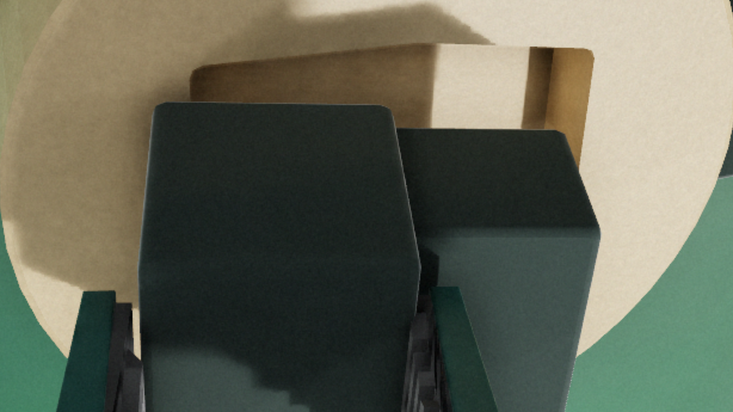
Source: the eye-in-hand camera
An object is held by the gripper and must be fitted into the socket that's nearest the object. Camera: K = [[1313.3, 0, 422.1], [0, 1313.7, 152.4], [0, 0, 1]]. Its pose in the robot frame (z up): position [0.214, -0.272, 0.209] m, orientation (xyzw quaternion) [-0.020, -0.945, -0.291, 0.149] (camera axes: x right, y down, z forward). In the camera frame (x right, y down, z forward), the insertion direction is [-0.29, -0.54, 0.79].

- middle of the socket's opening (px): (396, 176)
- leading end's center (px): (357, 224)
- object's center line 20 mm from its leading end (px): (367, 308)
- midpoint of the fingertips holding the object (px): (273, 360)
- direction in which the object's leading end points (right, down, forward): [-0.12, -0.56, 0.82]
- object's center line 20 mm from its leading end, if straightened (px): (392, 305)
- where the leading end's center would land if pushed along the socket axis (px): (342, 190)
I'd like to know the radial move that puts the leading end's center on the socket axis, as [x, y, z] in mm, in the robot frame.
[-9.2, -1.3, 0.0]
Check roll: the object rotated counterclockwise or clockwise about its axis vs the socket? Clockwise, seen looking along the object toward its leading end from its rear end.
clockwise
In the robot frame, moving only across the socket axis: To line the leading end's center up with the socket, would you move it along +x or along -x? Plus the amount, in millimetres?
9.2 mm -x
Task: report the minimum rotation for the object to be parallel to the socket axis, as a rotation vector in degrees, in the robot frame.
[0, -10, 0]
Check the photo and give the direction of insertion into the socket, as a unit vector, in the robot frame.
[0.00, 0.00, -1.00]
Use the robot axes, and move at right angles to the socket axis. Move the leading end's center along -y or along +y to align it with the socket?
-y
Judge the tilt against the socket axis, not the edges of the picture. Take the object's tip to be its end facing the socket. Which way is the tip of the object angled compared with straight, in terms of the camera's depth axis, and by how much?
Away from the camera, 3.6°
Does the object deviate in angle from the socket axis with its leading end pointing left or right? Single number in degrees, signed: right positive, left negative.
+9.7
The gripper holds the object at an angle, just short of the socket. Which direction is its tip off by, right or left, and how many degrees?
Right, 9.7 degrees
